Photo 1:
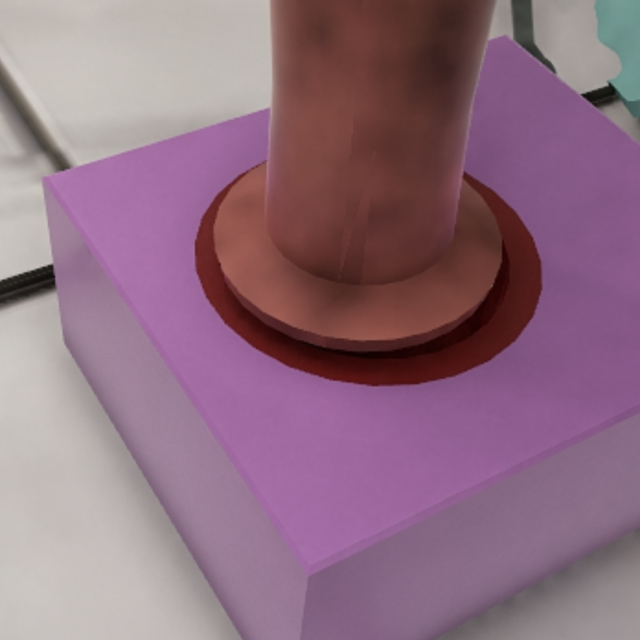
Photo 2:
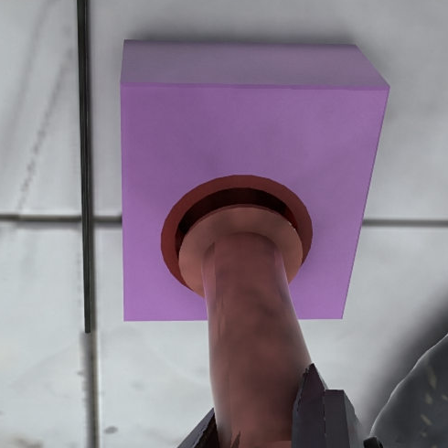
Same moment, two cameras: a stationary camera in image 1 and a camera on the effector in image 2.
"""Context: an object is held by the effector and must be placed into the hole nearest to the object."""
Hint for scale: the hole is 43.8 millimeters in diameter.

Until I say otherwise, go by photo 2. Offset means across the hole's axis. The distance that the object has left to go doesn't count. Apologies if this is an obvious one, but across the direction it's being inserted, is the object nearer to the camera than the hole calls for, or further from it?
further
